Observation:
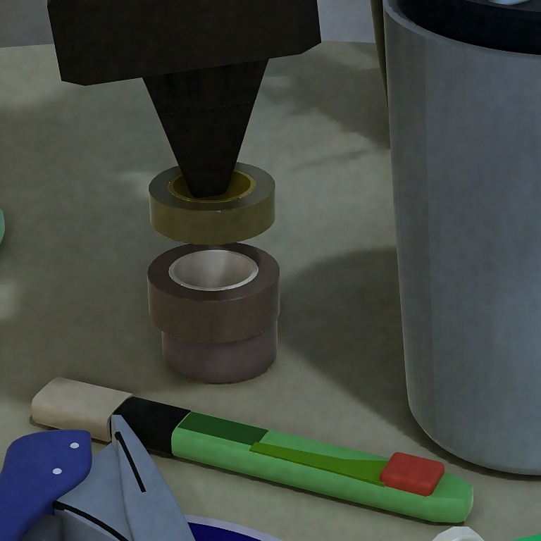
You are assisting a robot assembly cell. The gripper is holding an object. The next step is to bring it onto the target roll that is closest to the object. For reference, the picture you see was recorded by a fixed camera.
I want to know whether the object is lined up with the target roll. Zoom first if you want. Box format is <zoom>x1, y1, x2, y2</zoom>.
<zoom>80, 160, 320, 400</zoom>
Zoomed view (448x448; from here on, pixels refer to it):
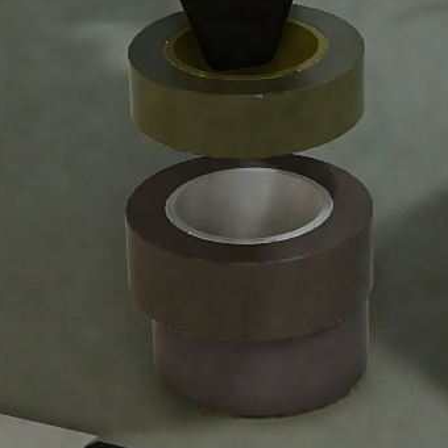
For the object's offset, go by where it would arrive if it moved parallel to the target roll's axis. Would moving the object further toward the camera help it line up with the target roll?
No
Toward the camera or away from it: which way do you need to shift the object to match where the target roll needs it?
Away
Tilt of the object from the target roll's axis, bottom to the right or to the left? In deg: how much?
0 degrees
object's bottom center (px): [248, 108]
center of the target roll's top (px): [248, 204]
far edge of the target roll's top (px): [247, 149]
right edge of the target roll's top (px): [373, 200]
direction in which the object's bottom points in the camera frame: [0.02, 0.89, 0.45]
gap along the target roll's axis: 19.3 mm
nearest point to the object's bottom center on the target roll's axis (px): [245, 99]
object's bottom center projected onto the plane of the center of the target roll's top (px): [251, 214]
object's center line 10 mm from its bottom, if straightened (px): [246, 52]
